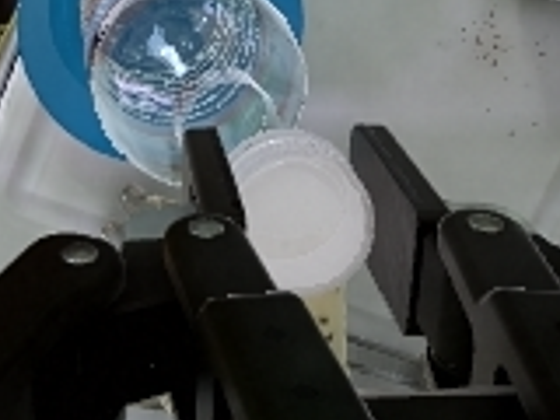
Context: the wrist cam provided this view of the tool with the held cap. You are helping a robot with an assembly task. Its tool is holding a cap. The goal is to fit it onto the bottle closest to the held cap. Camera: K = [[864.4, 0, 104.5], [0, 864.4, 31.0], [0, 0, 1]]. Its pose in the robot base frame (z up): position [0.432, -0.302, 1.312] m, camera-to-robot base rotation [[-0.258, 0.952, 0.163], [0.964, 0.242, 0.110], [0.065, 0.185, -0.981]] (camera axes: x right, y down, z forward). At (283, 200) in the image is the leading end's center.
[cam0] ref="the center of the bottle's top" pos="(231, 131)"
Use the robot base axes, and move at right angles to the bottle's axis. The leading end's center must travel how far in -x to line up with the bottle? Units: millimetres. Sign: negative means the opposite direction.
0.3

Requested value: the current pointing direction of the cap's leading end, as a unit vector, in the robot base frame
[0.02, 0.08, -1.00]

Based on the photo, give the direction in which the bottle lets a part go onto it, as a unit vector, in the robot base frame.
[0.00, 0.00, -1.00]

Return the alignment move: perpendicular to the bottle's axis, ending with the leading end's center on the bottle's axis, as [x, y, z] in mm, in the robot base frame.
[-0.3, -1.5, 0.0]

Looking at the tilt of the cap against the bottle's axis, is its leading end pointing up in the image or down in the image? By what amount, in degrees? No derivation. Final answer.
down, 2°

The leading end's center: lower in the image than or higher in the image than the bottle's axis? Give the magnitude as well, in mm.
lower, 0.7 mm

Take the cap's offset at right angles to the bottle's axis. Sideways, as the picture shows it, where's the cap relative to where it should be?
Too far right
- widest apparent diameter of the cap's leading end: 148 px
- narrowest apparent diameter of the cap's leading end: 140 px
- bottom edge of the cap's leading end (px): (281, 270)
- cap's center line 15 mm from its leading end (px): (300, 229)
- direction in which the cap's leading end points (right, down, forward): [0.01, -0.15, 0.99]
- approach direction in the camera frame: [-0.07, -0.19, 0.98]
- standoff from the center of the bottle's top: 41.9 mm
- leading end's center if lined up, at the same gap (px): (277, 196)
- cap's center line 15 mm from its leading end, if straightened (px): (306, 232)
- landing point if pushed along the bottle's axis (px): (237, 134)
